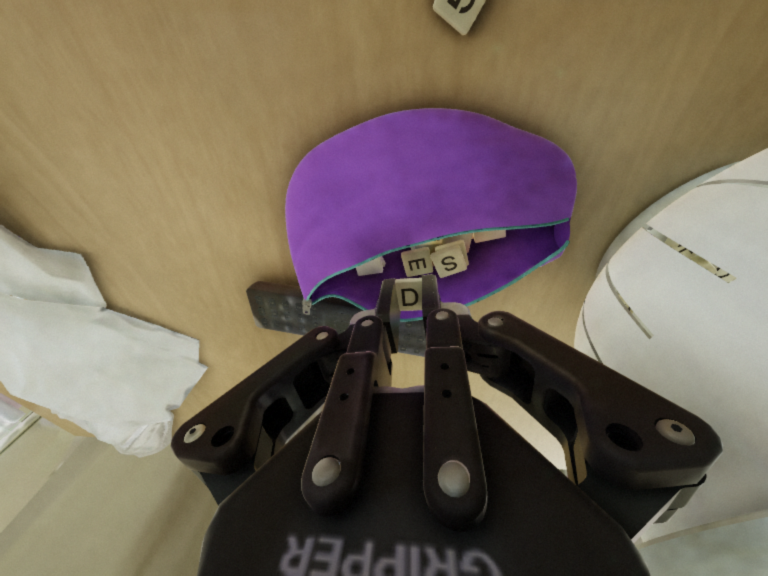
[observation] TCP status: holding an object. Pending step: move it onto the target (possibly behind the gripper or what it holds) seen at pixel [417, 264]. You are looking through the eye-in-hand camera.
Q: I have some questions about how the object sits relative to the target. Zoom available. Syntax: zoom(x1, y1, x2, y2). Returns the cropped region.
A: zoom(350, 220, 470, 340)
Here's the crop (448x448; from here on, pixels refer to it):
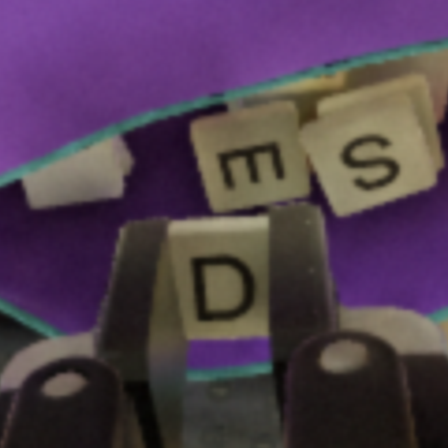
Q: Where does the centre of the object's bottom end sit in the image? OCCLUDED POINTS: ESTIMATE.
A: x=226, y=271
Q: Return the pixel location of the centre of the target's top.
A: x=251, y=165
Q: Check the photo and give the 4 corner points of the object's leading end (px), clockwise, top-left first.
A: x=158, y=219, x=286, y=212, x=290, y=322, x=170, y=326
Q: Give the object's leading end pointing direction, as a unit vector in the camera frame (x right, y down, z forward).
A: [0.11, -0.46, 0.88]
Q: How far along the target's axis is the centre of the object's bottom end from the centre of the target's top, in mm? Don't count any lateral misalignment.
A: 34.0 mm
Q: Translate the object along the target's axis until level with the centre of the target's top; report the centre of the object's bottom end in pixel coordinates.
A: x=225, y=153
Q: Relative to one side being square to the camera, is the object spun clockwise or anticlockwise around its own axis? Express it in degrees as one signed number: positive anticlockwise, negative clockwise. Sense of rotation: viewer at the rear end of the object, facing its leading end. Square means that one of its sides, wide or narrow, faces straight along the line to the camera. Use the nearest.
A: +5.8
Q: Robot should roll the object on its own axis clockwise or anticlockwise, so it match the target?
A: anticlockwise
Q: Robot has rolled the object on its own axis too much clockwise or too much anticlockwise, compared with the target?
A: clockwise
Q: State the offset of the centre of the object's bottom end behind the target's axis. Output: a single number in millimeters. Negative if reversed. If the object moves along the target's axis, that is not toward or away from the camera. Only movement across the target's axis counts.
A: -2.9
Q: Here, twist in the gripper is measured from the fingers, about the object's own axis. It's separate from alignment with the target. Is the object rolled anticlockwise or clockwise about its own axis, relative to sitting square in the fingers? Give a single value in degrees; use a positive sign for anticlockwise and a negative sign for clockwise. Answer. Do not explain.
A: -3.5
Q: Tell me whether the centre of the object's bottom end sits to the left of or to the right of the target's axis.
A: Left
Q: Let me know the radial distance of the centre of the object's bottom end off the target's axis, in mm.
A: 5.5
